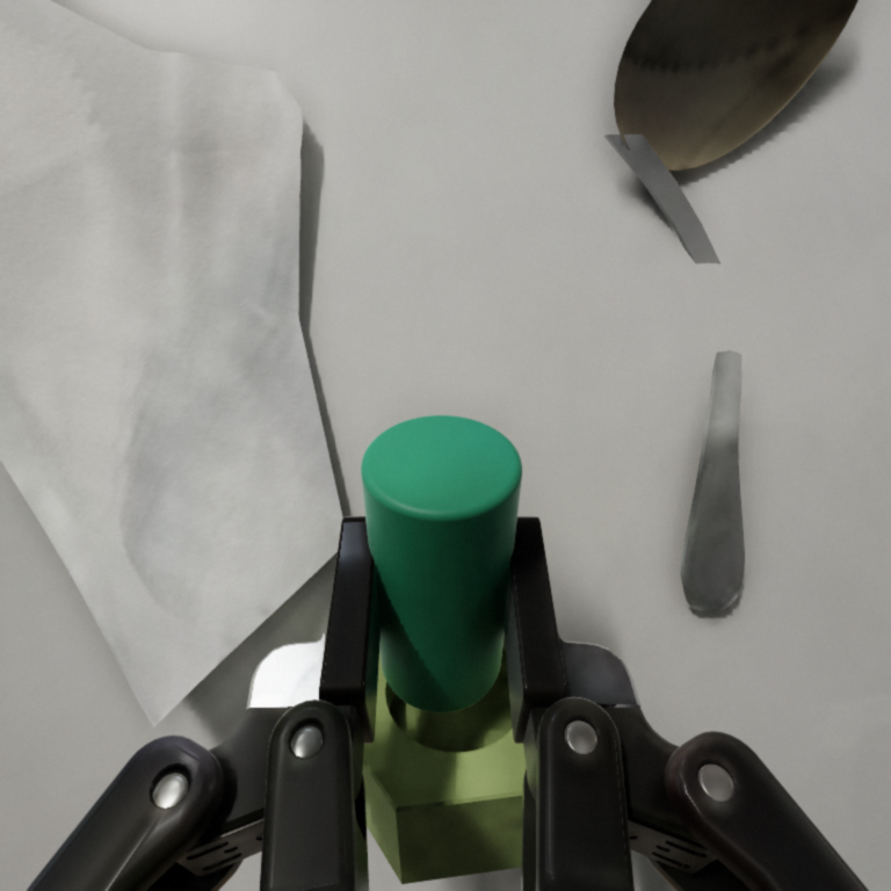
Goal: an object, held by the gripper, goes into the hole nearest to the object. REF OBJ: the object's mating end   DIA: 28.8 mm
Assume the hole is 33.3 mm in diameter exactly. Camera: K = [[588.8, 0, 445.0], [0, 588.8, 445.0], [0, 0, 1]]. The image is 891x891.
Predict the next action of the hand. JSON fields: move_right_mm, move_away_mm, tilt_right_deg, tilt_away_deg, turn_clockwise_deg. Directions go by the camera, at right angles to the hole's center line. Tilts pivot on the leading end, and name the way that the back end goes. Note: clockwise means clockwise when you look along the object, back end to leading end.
{"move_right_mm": 3.4, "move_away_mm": -4.6, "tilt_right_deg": -1, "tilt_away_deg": 8, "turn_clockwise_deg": 0}
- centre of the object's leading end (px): (441, 657)
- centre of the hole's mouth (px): (455, 686)
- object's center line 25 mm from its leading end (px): (441, 590)
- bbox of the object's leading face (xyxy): [381, 607, 500, 715]
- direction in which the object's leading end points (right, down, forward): [-0.01, 0.79, 0.61]
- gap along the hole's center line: 5 mm
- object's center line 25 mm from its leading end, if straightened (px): (439, 577)
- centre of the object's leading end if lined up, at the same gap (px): (455, 672)
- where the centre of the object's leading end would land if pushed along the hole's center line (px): (441, 670)
